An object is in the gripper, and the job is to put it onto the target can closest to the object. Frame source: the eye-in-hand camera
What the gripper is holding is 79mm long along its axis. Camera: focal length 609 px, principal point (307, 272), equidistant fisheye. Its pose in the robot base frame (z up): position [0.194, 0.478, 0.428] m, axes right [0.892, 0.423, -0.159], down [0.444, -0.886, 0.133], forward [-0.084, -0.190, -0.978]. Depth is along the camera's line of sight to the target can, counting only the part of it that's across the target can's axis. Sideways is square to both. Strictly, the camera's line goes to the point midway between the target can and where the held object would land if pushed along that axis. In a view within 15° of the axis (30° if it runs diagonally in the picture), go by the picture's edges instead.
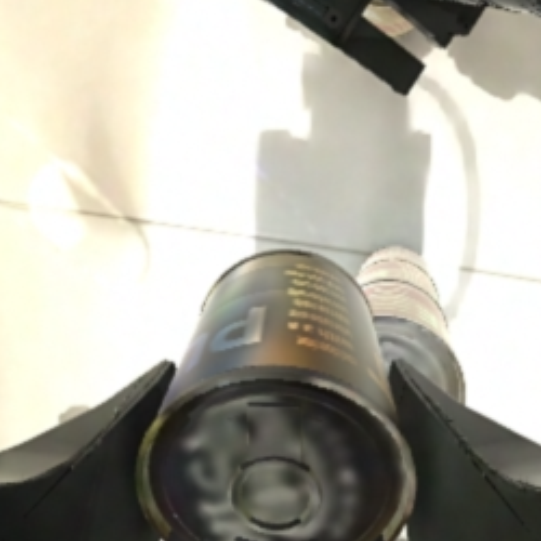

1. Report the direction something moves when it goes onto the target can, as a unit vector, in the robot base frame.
[0.00, 0.00, -1.00]
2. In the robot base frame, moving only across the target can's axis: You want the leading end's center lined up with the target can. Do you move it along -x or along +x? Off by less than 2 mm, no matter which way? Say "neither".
+x
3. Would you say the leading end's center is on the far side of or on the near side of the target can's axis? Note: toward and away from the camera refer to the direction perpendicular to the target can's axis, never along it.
near side
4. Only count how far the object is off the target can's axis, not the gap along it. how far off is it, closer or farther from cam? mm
closer, 11 mm
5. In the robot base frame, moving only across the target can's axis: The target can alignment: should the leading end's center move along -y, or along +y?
-y
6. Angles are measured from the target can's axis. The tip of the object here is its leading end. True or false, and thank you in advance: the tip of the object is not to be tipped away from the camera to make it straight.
False
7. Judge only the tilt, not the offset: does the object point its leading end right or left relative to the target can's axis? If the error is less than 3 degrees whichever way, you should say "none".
left
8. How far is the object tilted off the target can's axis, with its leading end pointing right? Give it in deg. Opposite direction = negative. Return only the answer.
-12
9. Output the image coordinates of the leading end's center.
(286, 333)
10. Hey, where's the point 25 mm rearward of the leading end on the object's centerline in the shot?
(284, 370)
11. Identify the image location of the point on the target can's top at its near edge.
(415, 321)
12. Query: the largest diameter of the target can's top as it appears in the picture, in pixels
167
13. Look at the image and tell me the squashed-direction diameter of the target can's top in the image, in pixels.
155
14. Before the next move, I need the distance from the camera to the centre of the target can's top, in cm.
19.7 cm
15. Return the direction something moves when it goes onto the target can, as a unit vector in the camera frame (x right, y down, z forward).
[0.16, -0.13, 0.98]
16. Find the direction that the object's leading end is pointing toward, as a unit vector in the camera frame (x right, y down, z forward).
[-0.01, -0.31, 0.95]
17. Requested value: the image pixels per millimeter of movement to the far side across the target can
3.0
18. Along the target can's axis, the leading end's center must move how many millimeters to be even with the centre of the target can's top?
8 mm
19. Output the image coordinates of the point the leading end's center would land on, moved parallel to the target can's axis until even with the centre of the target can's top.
(291, 327)
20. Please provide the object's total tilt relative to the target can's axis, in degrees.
14
